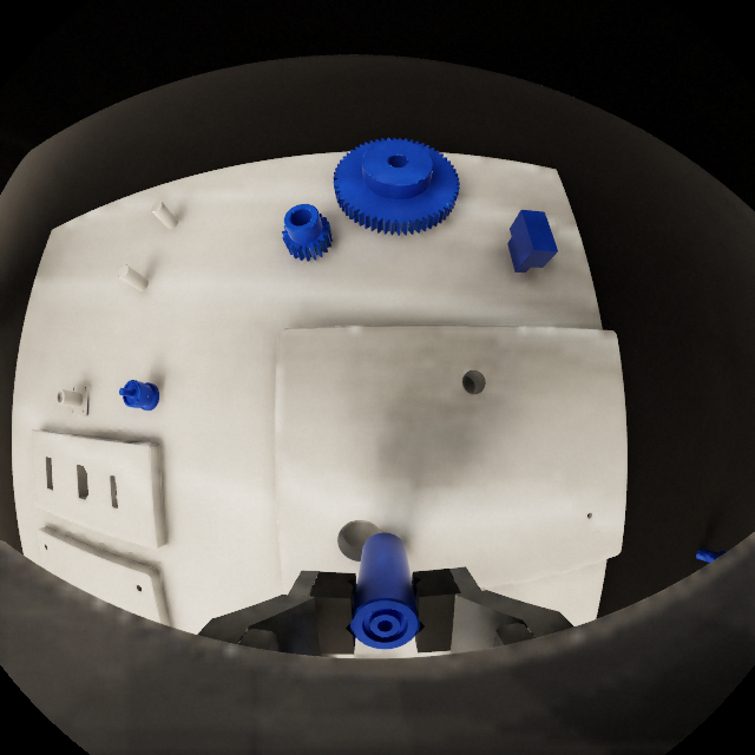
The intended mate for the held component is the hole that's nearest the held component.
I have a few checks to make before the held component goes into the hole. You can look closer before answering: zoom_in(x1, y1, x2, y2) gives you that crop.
zoom_in(290, 490, 450, 650)
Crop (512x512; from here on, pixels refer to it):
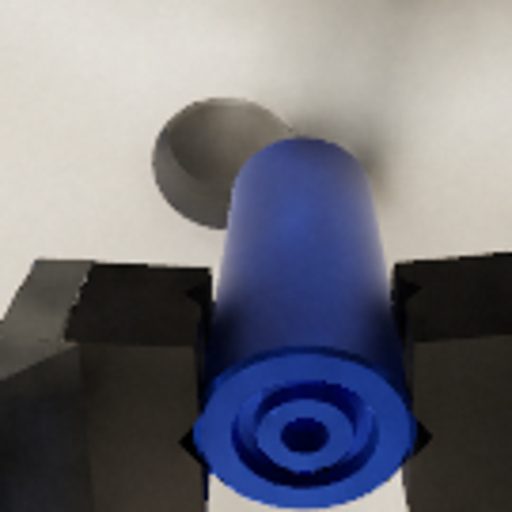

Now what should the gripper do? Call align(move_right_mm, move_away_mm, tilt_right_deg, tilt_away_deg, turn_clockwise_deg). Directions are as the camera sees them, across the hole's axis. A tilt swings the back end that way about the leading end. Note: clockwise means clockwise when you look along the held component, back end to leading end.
align(-9.0, -3.7, 1, -1, 0)

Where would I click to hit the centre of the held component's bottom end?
(302, 198)

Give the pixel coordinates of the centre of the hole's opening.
(225, 165)

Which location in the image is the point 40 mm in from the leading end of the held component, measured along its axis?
(304, 374)

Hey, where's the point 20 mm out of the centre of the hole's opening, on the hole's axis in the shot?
(214, 230)

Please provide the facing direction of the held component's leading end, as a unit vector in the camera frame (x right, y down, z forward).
[0.02, 0.14, 0.99]

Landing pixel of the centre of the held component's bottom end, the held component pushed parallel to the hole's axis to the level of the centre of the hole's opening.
(302, 197)
